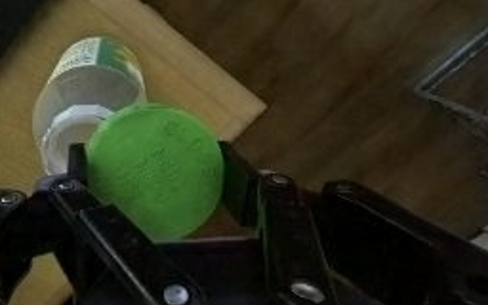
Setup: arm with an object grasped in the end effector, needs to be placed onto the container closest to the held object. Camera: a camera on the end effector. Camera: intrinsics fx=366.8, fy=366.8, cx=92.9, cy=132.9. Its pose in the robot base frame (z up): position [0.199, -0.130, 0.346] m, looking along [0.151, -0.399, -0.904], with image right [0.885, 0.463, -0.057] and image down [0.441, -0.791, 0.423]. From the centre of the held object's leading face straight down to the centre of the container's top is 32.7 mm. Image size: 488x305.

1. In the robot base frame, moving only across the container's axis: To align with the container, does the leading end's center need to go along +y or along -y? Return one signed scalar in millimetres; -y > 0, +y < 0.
26
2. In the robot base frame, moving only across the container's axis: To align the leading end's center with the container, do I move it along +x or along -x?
-x
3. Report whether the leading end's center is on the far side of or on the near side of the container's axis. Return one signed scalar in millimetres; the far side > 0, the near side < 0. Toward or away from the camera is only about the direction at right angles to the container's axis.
-13
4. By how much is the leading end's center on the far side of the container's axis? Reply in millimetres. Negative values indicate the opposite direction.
-13
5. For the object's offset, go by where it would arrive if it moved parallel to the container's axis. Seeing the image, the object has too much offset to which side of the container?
The right
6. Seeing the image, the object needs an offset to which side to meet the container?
The left
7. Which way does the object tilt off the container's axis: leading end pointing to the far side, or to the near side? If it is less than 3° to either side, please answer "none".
Far side
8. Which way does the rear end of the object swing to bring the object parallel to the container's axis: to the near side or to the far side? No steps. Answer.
Far side
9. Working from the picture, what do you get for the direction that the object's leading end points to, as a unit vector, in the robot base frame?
[0.03, -0.27, -0.96]
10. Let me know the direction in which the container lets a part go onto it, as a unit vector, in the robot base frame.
[0.00, 0.00, -1.00]
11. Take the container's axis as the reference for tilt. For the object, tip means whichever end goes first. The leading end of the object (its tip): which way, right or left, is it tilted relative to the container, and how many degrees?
Left, 6°
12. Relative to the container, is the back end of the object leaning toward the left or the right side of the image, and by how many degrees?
Toward the right side, 6 degrees
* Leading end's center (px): (147, 166)
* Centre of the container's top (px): (86, 157)
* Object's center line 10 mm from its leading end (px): (151, 172)
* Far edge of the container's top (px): (87, 196)
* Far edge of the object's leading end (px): (146, 226)
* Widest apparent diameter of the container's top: 93 px
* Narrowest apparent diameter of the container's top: 81 px
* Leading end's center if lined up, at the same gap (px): (81, 189)
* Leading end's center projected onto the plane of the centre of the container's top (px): (142, 136)
